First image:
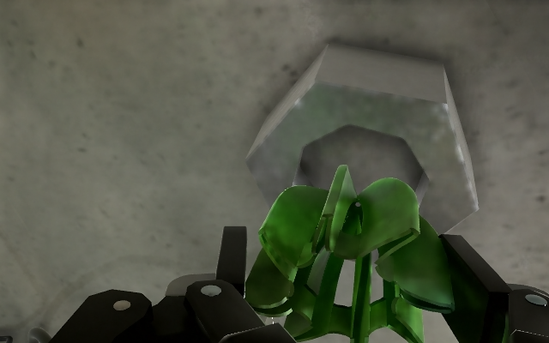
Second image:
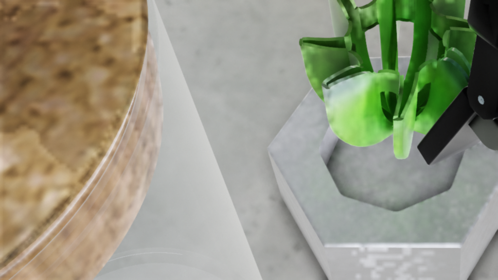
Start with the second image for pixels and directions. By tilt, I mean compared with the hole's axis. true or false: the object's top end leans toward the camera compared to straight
false
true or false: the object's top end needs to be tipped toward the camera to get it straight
true
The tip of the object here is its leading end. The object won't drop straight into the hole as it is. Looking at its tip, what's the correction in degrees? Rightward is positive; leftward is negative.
+2°
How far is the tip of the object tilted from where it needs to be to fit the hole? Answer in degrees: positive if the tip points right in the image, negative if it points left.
-2°
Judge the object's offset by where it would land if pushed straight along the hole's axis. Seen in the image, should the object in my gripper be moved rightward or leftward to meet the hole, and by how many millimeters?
Leftward, 2.6 mm
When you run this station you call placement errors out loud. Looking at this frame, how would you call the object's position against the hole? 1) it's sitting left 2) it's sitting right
2
